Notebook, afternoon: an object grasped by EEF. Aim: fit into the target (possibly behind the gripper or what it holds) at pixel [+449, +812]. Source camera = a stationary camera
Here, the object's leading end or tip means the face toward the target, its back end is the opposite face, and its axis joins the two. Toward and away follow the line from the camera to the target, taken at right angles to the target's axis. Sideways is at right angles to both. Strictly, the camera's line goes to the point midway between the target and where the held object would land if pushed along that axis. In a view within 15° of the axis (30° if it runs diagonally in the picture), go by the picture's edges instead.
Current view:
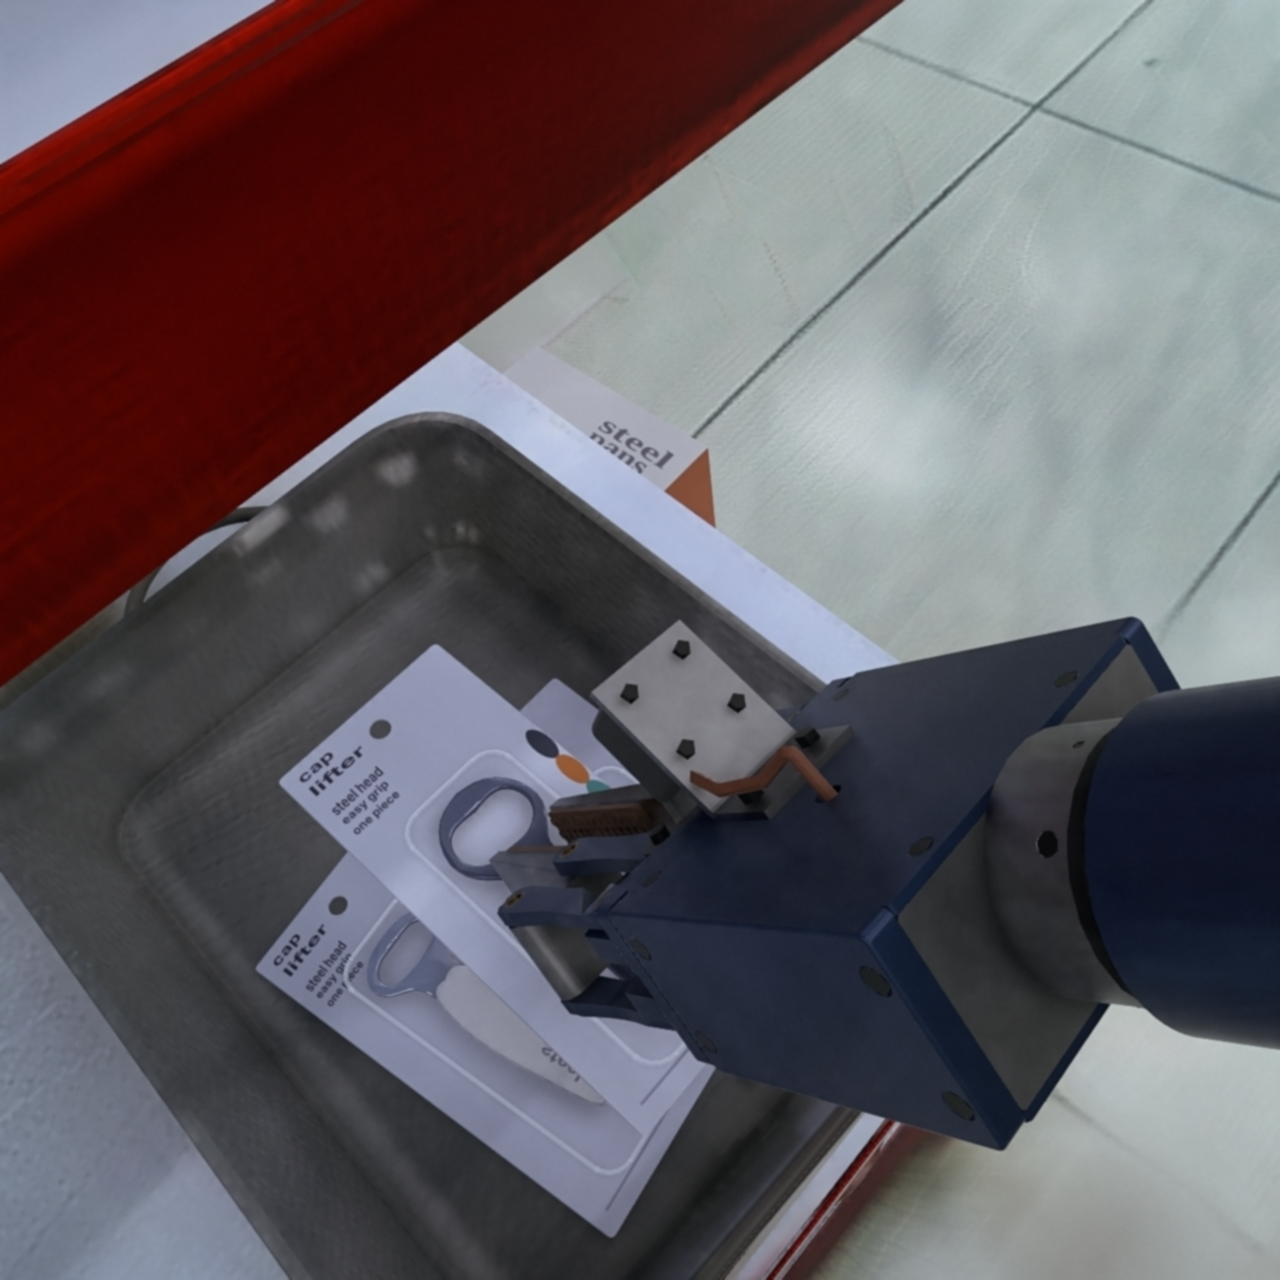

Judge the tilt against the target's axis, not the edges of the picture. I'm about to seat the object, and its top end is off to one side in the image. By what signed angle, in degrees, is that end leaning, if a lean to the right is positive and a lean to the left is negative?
3°

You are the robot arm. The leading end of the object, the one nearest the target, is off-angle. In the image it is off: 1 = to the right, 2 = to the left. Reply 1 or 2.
2

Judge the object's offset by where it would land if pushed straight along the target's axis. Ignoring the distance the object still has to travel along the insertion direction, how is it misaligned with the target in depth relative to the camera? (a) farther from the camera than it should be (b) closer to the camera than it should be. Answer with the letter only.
b

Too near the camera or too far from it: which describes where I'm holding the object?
Too near the camera.

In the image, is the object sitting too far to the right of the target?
Yes

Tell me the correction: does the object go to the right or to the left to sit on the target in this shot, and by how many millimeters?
To the left, 13.0 millimeters
